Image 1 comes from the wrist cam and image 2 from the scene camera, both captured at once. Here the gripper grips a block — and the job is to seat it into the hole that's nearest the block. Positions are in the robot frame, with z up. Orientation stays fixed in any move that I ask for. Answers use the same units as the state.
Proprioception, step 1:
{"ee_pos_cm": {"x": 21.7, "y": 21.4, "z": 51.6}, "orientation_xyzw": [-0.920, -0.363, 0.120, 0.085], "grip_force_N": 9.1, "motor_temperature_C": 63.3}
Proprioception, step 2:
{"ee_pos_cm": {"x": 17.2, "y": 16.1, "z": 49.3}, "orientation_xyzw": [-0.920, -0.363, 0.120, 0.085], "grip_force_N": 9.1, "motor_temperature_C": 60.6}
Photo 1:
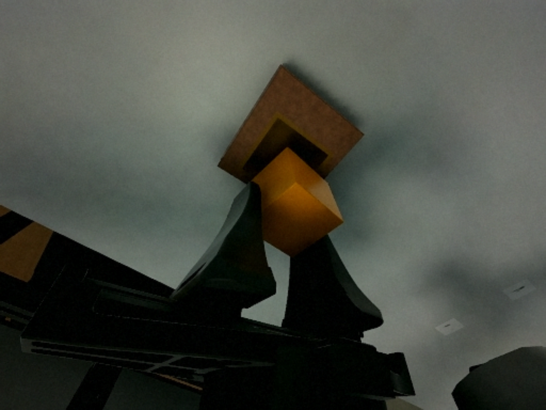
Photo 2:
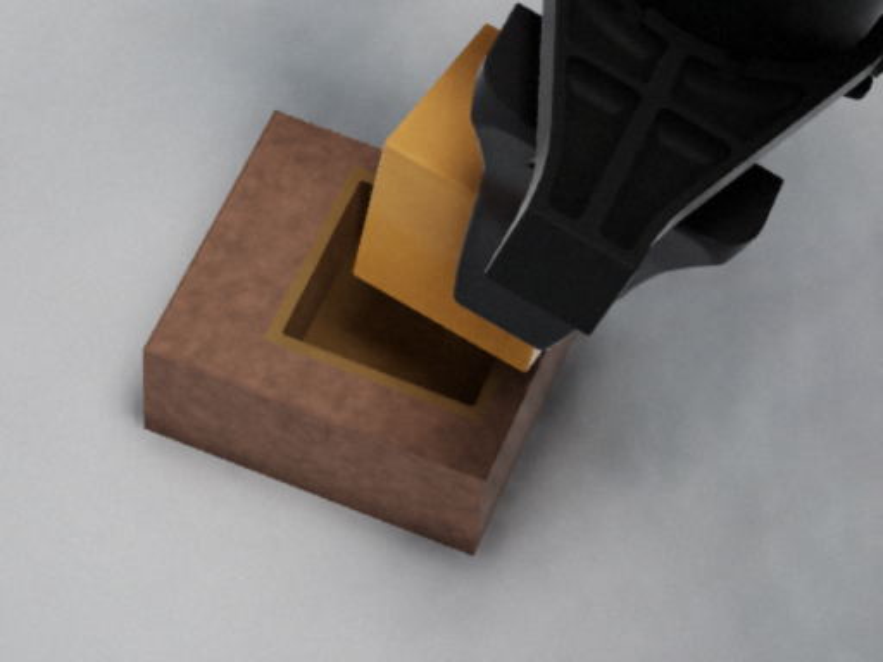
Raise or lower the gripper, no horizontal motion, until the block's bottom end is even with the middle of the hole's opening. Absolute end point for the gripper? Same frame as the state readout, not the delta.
{"x": 17.2, "y": 16.1, "z": 48.9}

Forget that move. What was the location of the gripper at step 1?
{"x": 21.7, "y": 21.4, "z": 51.6}
